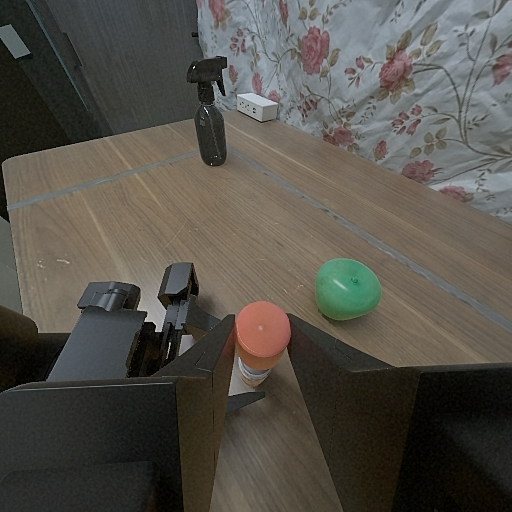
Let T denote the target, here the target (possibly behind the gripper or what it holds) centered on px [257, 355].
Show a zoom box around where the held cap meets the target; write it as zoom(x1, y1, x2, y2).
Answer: zoom(200, 290, 310, 400)
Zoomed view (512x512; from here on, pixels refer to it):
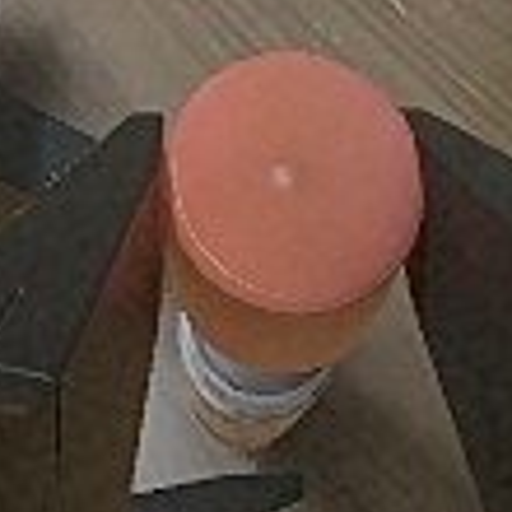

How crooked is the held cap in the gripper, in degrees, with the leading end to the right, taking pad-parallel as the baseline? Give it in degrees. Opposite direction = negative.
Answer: 1

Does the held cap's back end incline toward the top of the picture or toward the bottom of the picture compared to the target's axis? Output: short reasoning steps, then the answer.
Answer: Leading end at (278, 246)
20 mm back along its center line: (291, 184)
If it were straight, that would be at (290, 200)
The difference has a component of 16.5 px toward the top of the picture
At about 9.88 px/mm, that's 16.5 / 9.88 = 1.7 mm
Its back end leans asin(1.7 / 20) = 5° that way, so its leading end points toward the bottom of the picture
Answer: up

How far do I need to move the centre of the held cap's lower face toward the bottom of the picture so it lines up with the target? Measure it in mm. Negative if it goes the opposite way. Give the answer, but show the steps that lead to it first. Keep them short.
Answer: Leading end at (278, 246), target at (266, 306)
Gap along the axis ≈ 30.1 mm
Pushed straight on, it lands at (266, 293)
Its miss has a component of 12.7 px toward the top of the picture
Scale that way ≈ 7.45 px/mm
Offset = 12.7 / 7.45 = 1.7 mm
Answer: 1.7
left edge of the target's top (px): (182, 305)
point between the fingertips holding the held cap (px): (257, 155)
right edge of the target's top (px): (349, 307)
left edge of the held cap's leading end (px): (166, 244)
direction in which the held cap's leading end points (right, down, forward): [-0.05, 0.67, 0.74]
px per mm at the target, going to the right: 6.7
